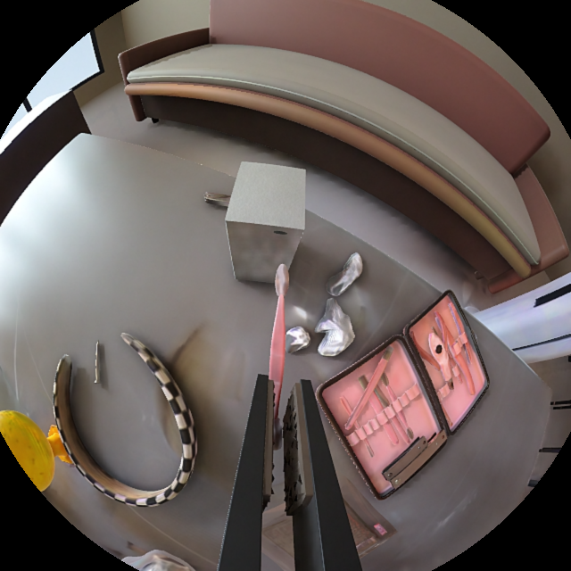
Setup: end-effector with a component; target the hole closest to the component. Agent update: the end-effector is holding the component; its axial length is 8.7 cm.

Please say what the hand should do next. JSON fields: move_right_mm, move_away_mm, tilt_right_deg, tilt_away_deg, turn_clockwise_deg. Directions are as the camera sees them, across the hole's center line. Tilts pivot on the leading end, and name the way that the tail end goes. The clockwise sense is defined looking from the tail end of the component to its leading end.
{"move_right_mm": -2.7, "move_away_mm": 6.6, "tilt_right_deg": -1, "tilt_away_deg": 0, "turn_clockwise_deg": 0}
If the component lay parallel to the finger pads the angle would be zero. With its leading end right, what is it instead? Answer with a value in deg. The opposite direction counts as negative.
-5
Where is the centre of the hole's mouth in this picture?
x=280, y=232
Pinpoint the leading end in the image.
x=282, y=264
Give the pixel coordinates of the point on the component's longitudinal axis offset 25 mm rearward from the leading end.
x=280, y=314
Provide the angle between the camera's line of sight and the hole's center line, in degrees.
56
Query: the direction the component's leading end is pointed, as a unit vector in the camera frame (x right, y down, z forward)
[0.04, -0.93, 0.35]
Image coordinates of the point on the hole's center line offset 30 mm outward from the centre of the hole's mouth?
x=276, y=281
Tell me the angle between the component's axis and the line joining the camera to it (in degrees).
64
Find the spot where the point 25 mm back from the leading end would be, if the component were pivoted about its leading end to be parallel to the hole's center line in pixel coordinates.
x=279, y=314
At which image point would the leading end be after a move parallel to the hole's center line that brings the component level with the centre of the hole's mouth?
x=285, y=226
